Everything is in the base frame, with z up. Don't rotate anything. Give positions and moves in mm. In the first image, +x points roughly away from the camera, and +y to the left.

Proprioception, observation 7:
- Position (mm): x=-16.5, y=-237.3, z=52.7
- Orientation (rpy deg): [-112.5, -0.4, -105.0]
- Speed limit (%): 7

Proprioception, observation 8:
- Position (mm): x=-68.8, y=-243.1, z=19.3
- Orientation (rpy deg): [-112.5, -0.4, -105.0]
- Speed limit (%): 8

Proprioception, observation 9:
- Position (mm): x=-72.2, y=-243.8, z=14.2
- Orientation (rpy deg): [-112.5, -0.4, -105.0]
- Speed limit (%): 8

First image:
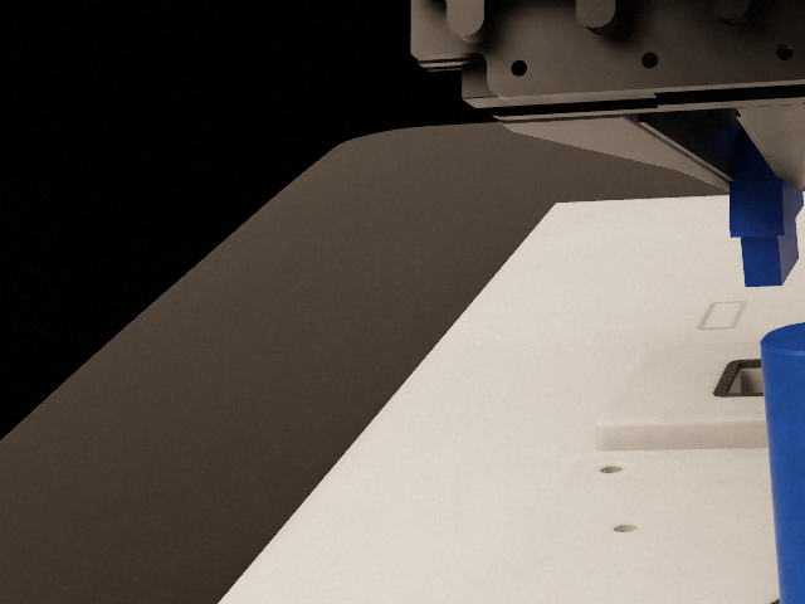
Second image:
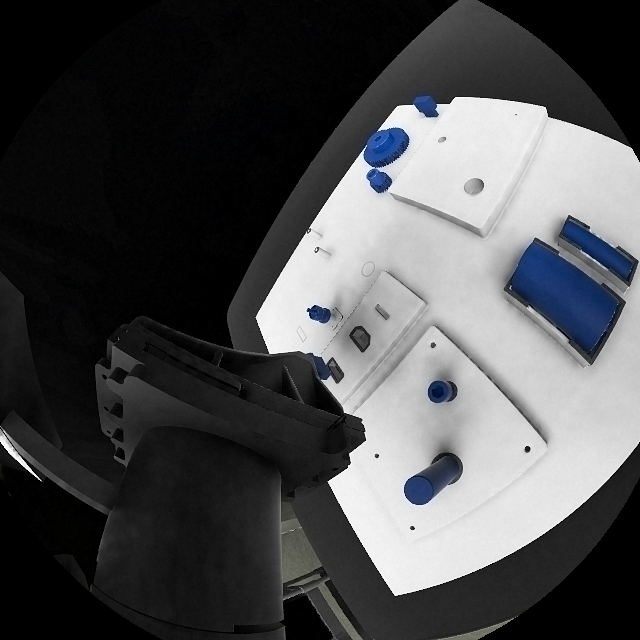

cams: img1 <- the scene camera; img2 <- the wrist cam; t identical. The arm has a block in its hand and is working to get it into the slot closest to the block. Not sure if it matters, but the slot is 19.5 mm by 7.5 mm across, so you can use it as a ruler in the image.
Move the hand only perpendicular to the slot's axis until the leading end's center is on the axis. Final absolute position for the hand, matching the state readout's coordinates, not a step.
x=-63.5, y=-239.4, z=14.2
